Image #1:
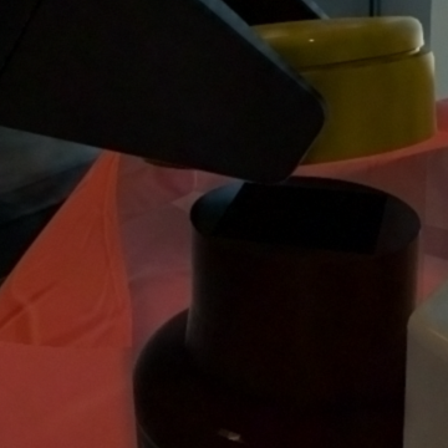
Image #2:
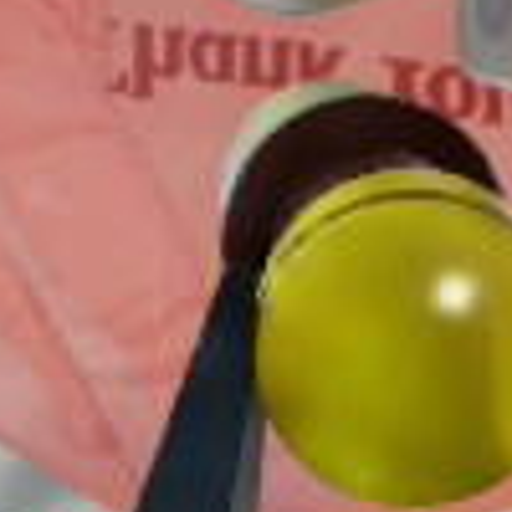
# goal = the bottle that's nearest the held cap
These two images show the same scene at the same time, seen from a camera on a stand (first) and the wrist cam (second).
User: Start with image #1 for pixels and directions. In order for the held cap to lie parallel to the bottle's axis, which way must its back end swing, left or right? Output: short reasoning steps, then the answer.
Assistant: Leading end at (284, 140)
10 mm back along its center line: (276, 68)
If it were straight, that would be at (285, 69)
The difference has a component of 8.7 px left
At about 7.52 px/mm, that's 8.7 / 7.52 = 1.2 mm
Its back end leans asin(1.2 / 10) = 7° that way, so its leading end points right
So: right
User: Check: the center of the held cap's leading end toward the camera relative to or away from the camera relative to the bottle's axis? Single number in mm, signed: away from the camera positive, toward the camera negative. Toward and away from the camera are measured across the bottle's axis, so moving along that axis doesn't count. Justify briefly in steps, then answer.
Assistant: Image #1: leading end at (284, 140), bottle at (302, 214)
Image #2: leading end at (408, 312), bottle at (392, 275)
Let g be the gap along the axis, d the offset away from image #1's camera, and s the offset to the right in image #1
s ≈ -2.5 mm
In image #1 it looks 9.8 mm out along the axis: 0.93 g + 0.37 d = 9.8
In image #2 it looks -0.9 mm across the axis (right is positive): -0.95 d + 0.32 s = -0.9
Solving: g = 10.5 mm, d = 0.1 mm
So: 0.1
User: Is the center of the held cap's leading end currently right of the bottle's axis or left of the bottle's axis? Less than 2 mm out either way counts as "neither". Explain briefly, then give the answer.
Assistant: Leading end at (284, 140), bottle at (302, 214)
Gap along the axis ≈ 10.5 mm
Pushed straight on, it lands at (284, 213)
Its miss has a component of 18.5 px left
Scale that way ≈ 7.35 px/mm
Offset = 18.5 / 7.35 = 2.5 mm
So: left
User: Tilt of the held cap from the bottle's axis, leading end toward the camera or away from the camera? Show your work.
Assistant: Leading end at (284, 140)
10 mm back along its center line: (276, 68)
If it were straight, that would be at (285, 69)
The difference has a component of 2.5 px away from the camera
At about 1.68 px/mm, that's 2.5 / 1.68 = 1.5 mm
Its back end leans asin(1.5 / 10) = 9° that way, so its leading end points toward the camera
So: toward
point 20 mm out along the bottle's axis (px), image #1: (304, 73)
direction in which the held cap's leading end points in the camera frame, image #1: [0.12, 0.99, 0.04]
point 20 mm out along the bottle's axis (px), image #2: (417, 312)
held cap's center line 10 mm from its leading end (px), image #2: (413, 345)
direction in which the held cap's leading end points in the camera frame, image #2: [-0.01, -0.16, 0.99]
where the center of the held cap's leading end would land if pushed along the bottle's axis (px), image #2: (396, 292)
